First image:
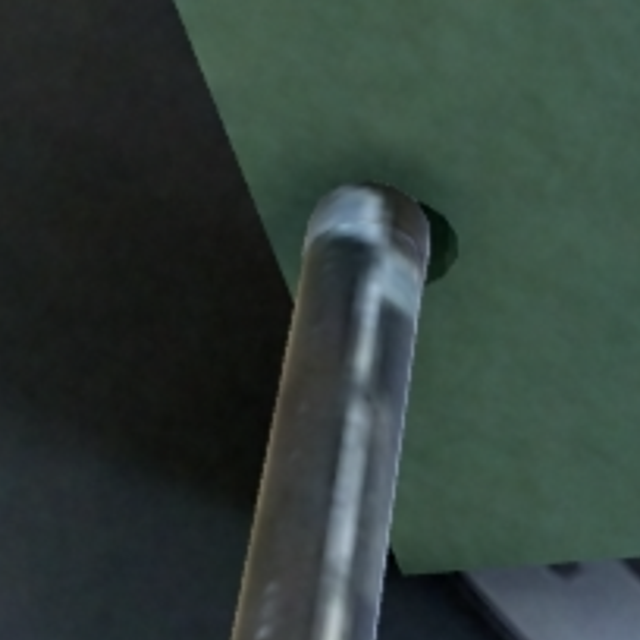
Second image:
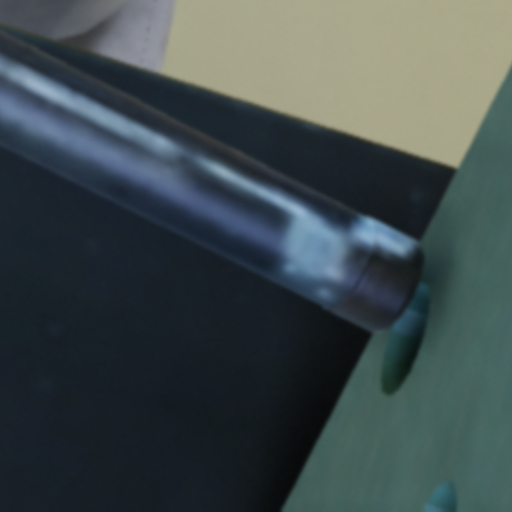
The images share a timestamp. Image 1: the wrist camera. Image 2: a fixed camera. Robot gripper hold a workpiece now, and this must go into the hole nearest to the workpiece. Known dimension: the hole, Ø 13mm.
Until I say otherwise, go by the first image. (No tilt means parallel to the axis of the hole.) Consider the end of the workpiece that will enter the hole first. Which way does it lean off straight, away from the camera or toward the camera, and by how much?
Away from the camera, 10°
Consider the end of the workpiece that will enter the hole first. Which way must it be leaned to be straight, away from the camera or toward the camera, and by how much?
Toward the camera, 10°
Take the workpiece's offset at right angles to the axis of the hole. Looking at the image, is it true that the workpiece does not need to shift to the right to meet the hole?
No
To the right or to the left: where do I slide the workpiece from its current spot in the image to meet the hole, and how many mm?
To the right, 1.9 mm
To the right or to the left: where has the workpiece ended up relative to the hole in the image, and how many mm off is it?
To the left, 1.9 mm
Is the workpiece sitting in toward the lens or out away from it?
in
